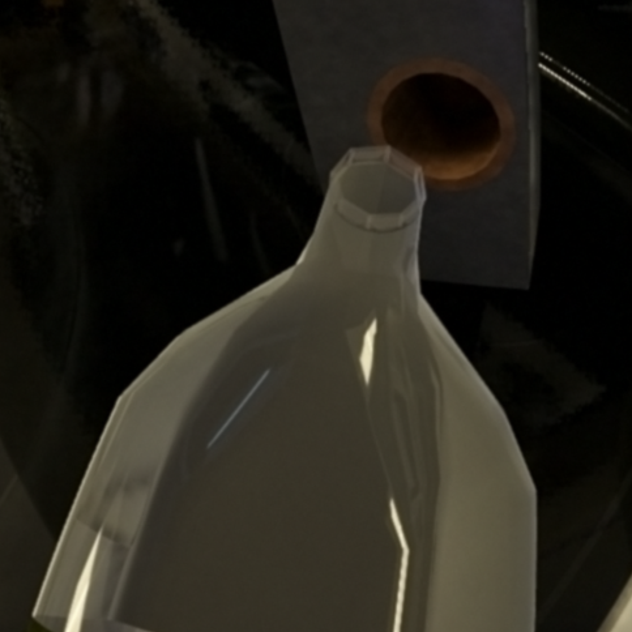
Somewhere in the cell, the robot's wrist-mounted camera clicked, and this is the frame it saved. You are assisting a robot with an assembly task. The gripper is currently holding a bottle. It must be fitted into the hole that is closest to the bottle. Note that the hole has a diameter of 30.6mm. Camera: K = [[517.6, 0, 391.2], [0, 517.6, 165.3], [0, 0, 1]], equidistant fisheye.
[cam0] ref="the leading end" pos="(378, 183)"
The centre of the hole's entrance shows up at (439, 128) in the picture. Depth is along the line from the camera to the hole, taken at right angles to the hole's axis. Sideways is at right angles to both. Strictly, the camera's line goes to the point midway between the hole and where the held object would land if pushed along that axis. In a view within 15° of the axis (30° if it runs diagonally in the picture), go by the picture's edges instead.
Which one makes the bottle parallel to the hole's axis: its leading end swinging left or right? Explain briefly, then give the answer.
Leading end at (378, 183)
50 mm back along its center line: (343, 344)
If it were straight, that would be at (297, 331)
The difference has a component of 47.0 px right
At about 5.15 px/mm, that's 47.0 / 5.15 = 9.1 mm
Its rear end leans asin(9.1 / 50) = 10° that way, so its leading end points left
Answer: Right

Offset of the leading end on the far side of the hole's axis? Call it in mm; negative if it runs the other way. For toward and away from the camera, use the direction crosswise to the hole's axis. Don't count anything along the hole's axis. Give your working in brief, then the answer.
Leading end at (378, 183), hole at (439, 128)
Gap along the axis ≈ 6.5 mm
Pushed straight in, it lands at (386, 169)
Its miss has a component of 60.6 px to the far side
Scale that way ≈ 3.1 px/mm
Offset = 60.6 / 3.1 = 19.5 mm
Answer: 19.5
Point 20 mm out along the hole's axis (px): (418, 174)
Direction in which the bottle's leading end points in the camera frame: [0.12, -0.60, 0.79]
